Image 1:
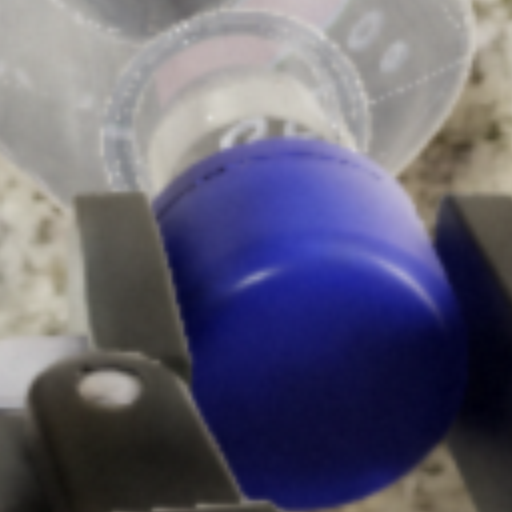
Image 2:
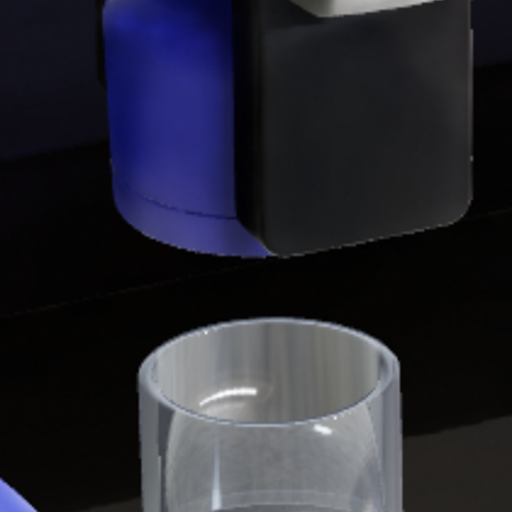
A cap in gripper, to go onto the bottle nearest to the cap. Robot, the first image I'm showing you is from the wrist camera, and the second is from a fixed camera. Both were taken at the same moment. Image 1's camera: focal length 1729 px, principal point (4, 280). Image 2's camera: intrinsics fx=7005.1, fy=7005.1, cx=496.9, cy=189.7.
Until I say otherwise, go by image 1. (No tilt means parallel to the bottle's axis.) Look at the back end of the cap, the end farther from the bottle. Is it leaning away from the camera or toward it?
Away

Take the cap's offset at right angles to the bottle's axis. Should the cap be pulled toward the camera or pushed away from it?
pushed

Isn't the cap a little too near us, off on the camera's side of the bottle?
Yes

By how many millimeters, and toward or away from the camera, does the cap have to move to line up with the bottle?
1.7 mm away from the camera.
